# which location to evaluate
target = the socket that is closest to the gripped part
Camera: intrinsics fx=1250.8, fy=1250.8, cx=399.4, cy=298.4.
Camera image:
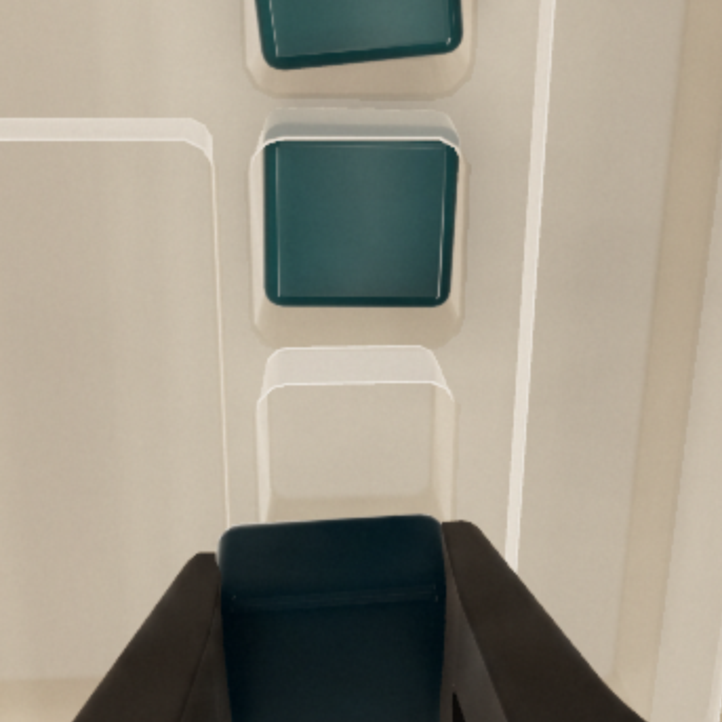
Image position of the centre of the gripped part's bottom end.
(334, 587)

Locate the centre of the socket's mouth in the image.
(356, 476)

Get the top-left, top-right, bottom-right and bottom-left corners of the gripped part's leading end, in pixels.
(217, 516), (442, 503), (439, 651), (235, 664)

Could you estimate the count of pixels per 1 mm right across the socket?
8.9

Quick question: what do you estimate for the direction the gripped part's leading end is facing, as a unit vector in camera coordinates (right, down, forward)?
[-0.08, -0.57, 0.82]

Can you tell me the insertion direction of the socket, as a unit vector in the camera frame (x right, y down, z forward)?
[-0.08, -0.40, 0.91]

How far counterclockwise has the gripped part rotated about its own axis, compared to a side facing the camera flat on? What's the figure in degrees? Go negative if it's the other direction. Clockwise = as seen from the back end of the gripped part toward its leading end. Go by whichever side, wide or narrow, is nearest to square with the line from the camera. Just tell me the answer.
0

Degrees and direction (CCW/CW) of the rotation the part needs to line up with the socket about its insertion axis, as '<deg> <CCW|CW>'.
3 CW

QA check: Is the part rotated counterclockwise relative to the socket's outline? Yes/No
Yes

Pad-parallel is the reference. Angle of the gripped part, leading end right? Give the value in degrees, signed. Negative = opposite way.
-1

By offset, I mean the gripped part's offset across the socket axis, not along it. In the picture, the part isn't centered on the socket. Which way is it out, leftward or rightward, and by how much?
Leftward, 3 mm

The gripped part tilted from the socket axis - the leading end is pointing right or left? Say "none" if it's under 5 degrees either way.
none

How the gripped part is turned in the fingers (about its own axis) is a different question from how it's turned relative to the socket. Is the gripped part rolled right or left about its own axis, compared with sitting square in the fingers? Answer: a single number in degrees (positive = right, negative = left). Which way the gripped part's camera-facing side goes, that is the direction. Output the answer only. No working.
-1

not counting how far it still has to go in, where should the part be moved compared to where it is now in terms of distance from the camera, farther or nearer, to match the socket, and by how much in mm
farther, 3 mm

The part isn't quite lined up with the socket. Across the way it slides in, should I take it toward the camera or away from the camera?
away

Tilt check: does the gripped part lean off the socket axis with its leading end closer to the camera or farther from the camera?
closer

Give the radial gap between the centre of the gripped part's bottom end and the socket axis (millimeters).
4
